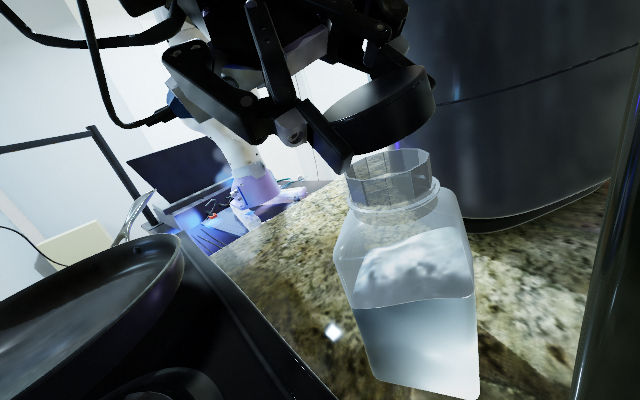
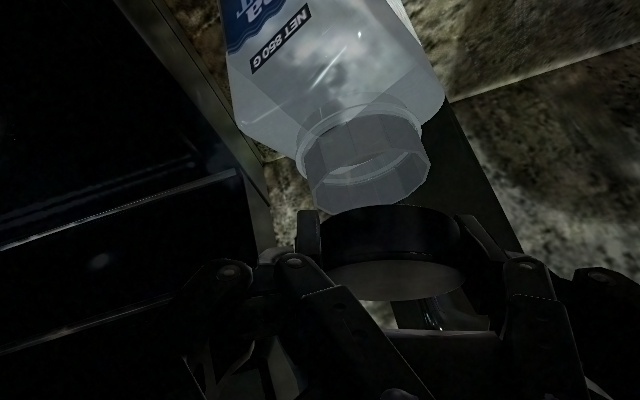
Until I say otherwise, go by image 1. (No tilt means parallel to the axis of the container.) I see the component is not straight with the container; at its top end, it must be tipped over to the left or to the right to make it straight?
It must be tipped to the right.
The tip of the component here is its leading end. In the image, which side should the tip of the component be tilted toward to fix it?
Left
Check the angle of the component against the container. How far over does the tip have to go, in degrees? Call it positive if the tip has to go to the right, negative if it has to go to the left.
-9°
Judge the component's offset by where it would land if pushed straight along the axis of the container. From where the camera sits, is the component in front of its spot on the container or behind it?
in front
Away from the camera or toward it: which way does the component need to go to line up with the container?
away
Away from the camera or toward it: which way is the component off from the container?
toward
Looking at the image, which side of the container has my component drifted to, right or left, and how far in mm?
Right, 2.0 mm
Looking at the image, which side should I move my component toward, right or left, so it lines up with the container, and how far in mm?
Left, 2.0 mm
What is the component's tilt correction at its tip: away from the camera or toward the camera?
The tip needs 10° toward the camera.
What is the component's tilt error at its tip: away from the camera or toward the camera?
The tip is off by 10° away from the camera.
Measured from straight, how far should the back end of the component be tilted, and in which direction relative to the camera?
10°, away from the camera
